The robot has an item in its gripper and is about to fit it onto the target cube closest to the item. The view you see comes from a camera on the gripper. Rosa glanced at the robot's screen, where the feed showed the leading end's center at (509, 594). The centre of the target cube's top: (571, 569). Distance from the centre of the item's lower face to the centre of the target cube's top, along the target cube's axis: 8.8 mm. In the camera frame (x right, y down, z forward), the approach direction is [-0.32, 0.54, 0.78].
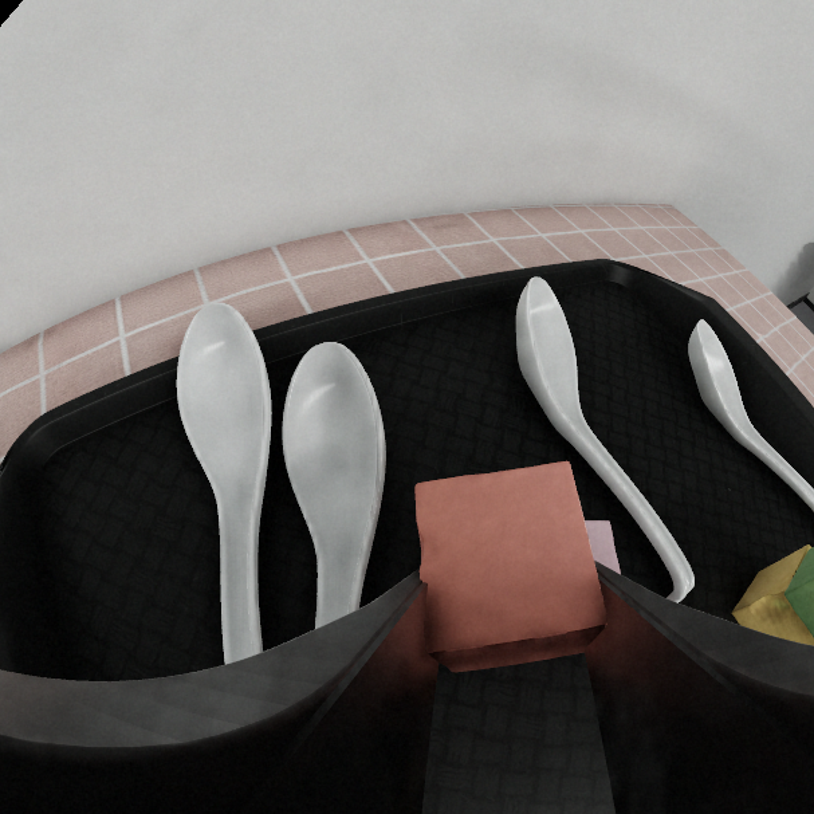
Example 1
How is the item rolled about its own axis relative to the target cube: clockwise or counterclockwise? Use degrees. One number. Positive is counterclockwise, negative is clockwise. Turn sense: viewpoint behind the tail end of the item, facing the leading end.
+2
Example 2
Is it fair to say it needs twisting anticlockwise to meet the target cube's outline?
No
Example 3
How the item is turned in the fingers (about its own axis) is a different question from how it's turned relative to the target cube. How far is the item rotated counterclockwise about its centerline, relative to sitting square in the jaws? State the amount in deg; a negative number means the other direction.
+7
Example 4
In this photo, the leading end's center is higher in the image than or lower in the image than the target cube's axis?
lower
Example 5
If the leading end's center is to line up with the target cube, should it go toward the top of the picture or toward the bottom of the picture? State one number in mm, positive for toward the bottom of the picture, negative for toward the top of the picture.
-12.3
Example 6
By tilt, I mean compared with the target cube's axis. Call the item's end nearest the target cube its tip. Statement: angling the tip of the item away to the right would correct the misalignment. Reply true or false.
false
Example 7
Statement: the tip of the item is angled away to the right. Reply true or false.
true
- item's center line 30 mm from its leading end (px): (503, 552)
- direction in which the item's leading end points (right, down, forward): [0.03, 0.56, 0.83]
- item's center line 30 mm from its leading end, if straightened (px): (556, 553)
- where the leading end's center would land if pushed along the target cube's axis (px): (499, 603)
